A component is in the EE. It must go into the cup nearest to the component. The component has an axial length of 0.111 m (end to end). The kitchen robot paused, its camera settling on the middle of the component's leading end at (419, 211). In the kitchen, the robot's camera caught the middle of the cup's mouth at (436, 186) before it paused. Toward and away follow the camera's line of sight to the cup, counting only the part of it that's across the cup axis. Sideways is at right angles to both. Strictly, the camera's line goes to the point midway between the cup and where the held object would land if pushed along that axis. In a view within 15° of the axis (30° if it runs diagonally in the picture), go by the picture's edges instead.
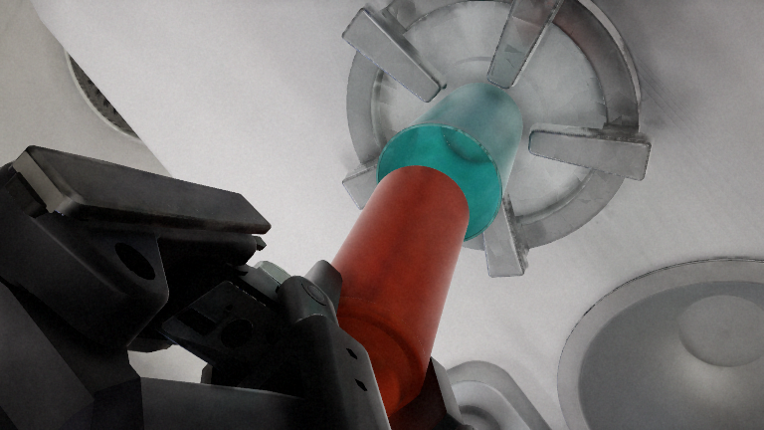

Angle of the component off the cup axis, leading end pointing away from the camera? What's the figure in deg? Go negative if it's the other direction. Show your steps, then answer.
If it were straight, the component would be seen about 32° from end-on
It's seen about 29° from end-on
Its rear end leans 32 - 29 = 3° toward the camera, so its leading end points away from the camera
Answer: 3
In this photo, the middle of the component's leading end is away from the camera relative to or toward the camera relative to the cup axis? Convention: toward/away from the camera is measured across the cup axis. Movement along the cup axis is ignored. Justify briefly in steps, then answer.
Leading end at (419, 211), cup at (436, 186)
Gap along the axis ≈ 14.6 mm
Pushed straight in, it lands at (432, 193)
Its miss has a component of 9.0 px away from the camera
Scale that way ≈ 2.39 px/mm
Offset = 9.0 / 2.39 = 3.8 mm
Answer: Away
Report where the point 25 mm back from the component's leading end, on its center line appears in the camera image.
(404, 246)
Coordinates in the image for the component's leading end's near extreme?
(445, 173)
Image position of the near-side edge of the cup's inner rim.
(470, 138)
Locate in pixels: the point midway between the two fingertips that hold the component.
(358, 340)
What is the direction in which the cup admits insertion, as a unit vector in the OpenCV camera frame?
[0.35, -0.44, 0.82]
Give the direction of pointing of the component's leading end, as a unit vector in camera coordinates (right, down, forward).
[0.24, -0.45, 0.86]
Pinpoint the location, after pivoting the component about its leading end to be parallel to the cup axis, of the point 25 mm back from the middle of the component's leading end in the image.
(395, 245)
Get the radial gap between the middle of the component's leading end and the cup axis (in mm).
3.8
